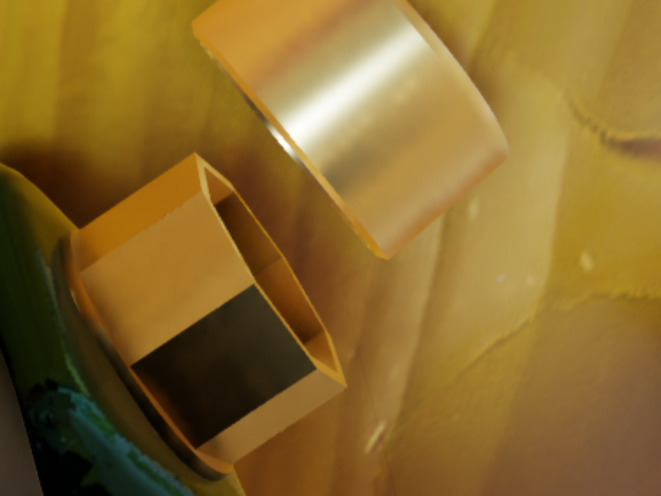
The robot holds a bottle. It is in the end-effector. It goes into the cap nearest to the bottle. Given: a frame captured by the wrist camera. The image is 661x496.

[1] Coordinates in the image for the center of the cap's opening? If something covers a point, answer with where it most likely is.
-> (284, 144)
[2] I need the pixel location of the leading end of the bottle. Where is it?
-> (273, 266)
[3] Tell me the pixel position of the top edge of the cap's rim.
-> (197, 39)
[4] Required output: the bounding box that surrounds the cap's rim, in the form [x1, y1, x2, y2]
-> [198, 40, 371, 249]
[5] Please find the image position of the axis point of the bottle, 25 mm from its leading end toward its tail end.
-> (51, 418)
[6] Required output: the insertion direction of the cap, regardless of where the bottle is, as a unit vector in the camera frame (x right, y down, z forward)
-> [0.77, -0.63, 0.07]
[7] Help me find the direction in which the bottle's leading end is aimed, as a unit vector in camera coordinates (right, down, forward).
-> [0.82, -0.57, -0.02]
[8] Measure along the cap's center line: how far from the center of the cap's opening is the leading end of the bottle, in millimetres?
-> 8.1 mm
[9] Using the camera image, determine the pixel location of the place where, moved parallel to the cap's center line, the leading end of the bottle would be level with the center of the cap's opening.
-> (340, 209)
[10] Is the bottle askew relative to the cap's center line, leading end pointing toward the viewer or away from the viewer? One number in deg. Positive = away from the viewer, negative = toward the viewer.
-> -4.7
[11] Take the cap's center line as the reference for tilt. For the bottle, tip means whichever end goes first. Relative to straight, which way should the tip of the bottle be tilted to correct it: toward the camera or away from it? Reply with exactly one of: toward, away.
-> away
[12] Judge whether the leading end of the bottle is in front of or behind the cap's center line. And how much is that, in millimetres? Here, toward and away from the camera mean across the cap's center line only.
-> Can't tell exactly from this view: somewhere between 25.0 mm in front and 7.0 mm in front. I'd look again from closer, or from another side.
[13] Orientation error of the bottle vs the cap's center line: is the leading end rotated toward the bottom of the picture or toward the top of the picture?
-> down
